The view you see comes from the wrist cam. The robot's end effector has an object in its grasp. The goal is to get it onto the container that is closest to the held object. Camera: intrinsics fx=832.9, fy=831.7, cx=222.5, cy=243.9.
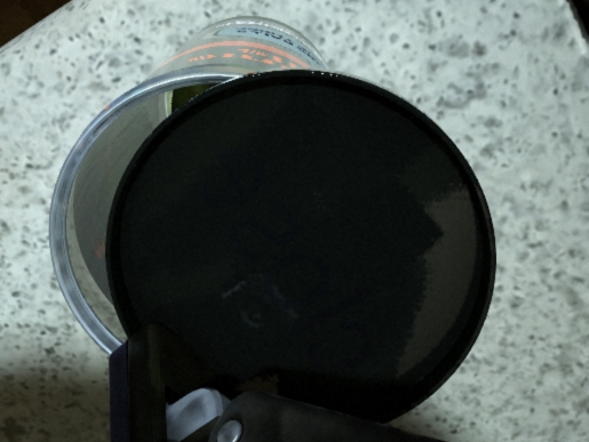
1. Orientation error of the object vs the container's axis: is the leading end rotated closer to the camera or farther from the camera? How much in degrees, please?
farther, 2°
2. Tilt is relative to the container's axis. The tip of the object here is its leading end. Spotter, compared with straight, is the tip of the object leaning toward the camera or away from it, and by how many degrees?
Away from the camera, 2°
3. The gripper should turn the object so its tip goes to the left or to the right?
So the tip goes to the left.
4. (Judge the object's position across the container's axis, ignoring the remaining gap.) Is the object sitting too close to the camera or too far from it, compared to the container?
Too close
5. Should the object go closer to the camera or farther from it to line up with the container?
Farther
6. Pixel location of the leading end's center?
(296, 255)
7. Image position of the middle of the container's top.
(218, 247)
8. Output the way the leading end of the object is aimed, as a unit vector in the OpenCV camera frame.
[0.14, -0.29, 0.95]
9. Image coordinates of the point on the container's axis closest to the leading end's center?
(215, 261)
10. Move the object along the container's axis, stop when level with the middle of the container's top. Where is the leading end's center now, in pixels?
(295, 241)
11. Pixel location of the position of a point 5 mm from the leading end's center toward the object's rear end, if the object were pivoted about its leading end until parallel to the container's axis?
(297, 263)
